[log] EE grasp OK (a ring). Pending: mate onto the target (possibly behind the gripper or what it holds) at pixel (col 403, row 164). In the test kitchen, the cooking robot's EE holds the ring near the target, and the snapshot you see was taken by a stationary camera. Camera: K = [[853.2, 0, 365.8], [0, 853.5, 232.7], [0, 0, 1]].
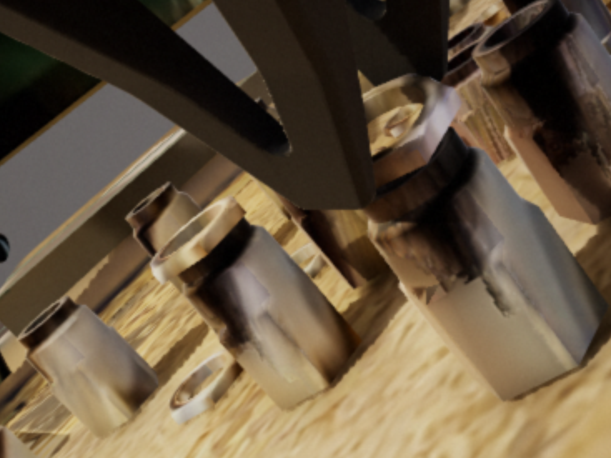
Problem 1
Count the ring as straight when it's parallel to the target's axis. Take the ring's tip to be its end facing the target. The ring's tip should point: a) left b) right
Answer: b

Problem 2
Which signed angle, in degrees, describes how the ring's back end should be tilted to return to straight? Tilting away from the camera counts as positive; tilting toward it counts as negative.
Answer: +14°
